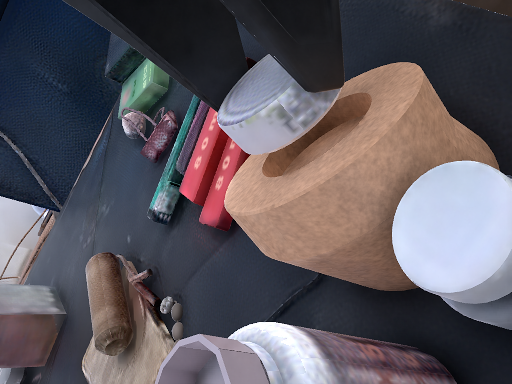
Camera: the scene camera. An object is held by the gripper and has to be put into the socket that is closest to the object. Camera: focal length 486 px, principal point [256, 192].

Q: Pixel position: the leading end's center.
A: [293, 111]
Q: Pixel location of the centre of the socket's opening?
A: [314, 134]
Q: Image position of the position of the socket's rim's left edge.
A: [261, 172]
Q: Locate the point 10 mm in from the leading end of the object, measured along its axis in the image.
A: [272, 86]
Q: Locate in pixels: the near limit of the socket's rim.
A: [327, 151]
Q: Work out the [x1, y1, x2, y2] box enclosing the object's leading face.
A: [245, 68, 346, 158]
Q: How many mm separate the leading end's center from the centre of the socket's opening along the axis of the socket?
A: 8.7 mm
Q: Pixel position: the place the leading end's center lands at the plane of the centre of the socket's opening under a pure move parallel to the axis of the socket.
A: [310, 134]
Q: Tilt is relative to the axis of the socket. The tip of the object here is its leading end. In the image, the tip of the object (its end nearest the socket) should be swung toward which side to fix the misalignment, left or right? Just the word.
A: left
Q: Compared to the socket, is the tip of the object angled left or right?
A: Right.
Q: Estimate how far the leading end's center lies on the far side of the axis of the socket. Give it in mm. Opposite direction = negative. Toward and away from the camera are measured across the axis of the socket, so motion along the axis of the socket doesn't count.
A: 1.7
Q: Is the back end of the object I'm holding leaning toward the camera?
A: Yes.
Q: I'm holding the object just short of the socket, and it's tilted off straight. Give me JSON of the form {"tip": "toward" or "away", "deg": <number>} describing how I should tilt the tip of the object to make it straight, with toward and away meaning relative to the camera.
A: {"tip": "toward", "deg": 8.9}
